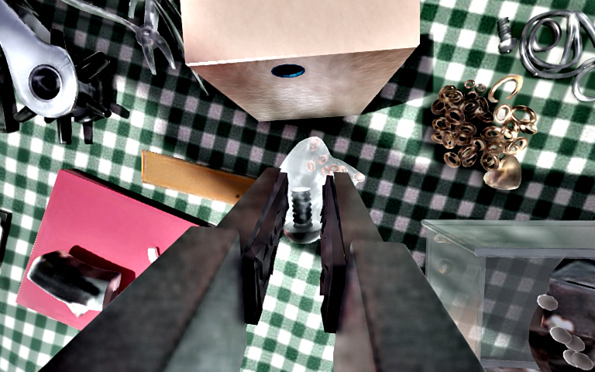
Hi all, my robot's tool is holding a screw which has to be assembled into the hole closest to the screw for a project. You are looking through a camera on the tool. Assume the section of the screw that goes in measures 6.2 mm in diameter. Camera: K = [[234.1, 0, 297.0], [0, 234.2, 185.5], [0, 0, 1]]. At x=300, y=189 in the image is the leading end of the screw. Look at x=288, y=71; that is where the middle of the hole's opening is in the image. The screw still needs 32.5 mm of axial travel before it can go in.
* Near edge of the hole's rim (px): x=287, y=64
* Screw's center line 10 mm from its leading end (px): x=302, y=221
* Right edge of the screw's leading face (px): x=310, y=188
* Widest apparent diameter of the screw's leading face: 20 px
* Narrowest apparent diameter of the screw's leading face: 4 px
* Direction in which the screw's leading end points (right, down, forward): [-0.07, -0.98, -0.19]
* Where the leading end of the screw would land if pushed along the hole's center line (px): x=295, y=76
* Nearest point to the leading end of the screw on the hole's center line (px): x=293, y=190

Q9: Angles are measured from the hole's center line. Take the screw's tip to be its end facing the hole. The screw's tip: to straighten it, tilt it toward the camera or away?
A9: Away, by 6°.

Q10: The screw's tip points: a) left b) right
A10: a

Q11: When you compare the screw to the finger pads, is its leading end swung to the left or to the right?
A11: Left

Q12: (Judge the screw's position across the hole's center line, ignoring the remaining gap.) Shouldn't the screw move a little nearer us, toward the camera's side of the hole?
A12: Yes

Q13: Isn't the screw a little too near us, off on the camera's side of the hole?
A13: No
